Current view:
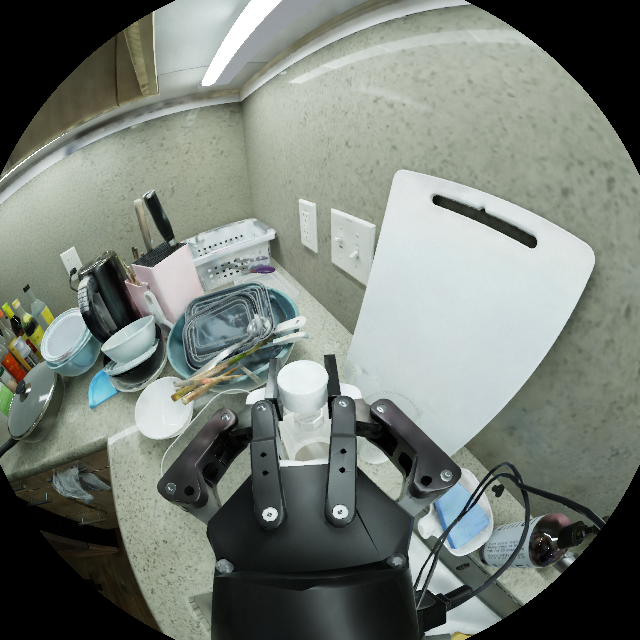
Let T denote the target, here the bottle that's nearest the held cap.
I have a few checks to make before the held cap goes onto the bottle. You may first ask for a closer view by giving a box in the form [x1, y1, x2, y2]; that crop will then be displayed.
[230, 340, 350, 460]
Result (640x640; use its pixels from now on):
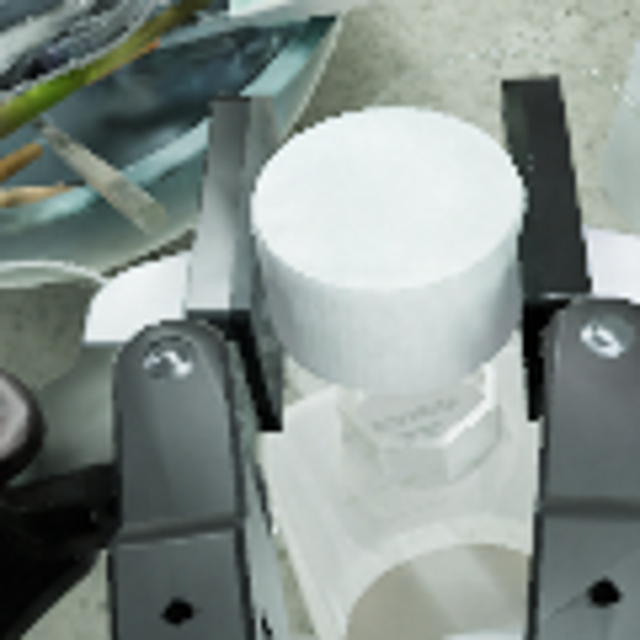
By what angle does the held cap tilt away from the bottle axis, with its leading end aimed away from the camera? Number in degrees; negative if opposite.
-12
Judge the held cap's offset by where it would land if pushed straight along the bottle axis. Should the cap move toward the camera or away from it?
away
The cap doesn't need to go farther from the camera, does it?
Yes, it does.
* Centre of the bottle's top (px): [415, 376]
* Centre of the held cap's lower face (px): [396, 294]
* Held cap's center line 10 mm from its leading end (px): [390, 235]
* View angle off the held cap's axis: 43 degrees
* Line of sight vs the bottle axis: 27 degrees
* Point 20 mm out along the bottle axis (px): [405, 311]
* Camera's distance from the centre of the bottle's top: 19.6 cm
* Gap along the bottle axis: 43 mm
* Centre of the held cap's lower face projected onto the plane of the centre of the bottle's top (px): [420, 441]
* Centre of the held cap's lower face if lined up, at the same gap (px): [391, 219]
